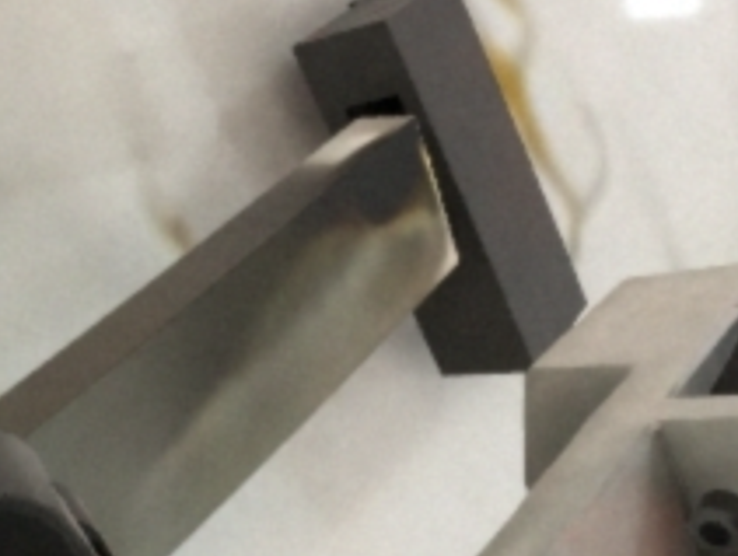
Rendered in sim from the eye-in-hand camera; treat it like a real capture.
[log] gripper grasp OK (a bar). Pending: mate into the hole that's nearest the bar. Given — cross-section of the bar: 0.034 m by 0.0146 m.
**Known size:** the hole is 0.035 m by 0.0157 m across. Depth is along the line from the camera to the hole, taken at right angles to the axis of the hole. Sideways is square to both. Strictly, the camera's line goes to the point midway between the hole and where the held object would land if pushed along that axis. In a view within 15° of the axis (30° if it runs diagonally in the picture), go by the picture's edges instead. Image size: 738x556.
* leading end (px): (409, 189)
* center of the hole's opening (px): (401, 171)
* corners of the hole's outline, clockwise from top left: (344, 107), (397, 94), (459, 235), (404, 242)
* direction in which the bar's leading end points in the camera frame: [0.58, -0.37, 0.72]
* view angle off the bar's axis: 45°
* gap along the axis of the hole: 14.0 mm
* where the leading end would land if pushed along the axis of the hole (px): (442, 158)
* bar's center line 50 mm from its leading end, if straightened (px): (266, 322)

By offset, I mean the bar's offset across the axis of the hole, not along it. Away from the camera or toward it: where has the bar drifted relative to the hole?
Toward it

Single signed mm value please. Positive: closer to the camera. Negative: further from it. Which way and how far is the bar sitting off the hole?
11.4

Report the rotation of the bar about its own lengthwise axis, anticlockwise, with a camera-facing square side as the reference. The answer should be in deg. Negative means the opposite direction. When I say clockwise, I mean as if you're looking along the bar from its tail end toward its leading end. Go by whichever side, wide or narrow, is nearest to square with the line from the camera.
-35

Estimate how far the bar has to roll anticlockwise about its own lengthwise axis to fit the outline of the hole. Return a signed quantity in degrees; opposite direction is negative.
9

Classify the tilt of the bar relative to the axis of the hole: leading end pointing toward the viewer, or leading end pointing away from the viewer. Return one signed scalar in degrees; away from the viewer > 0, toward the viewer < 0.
-1
